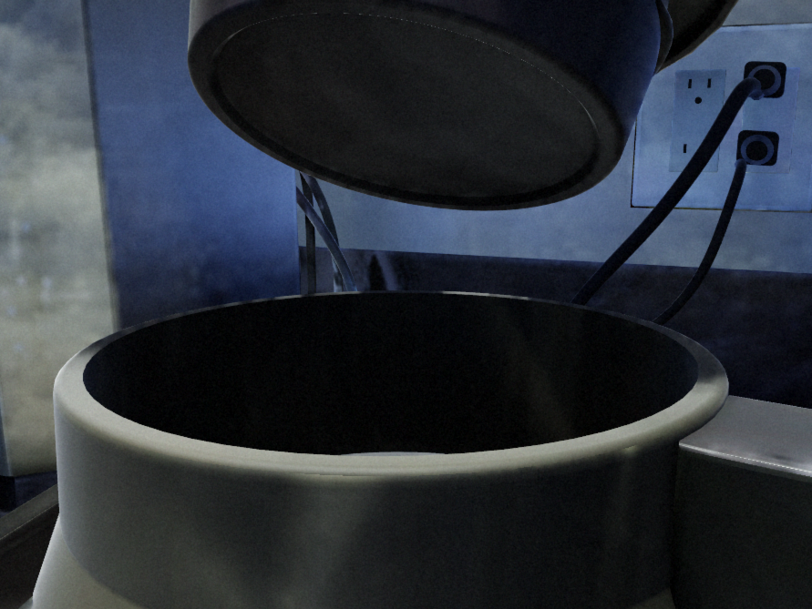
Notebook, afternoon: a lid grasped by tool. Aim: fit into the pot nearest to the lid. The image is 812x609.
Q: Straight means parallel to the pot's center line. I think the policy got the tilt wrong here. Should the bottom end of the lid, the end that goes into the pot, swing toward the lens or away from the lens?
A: away
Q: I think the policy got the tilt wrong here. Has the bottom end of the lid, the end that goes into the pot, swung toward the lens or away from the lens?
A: toward
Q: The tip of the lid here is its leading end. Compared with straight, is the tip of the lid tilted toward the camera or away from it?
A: The tip is tilted 26° toward the camera.
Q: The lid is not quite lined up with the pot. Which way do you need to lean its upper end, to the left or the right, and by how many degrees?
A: To the left, 12°
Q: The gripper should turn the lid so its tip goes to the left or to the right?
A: So the tip goes to the right.
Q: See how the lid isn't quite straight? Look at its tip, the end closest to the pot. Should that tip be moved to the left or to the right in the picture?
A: Right
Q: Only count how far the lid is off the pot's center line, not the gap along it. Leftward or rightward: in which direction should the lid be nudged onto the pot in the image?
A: Leftward
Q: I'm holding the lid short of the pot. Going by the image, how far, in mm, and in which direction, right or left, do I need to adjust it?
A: 2 mm, left
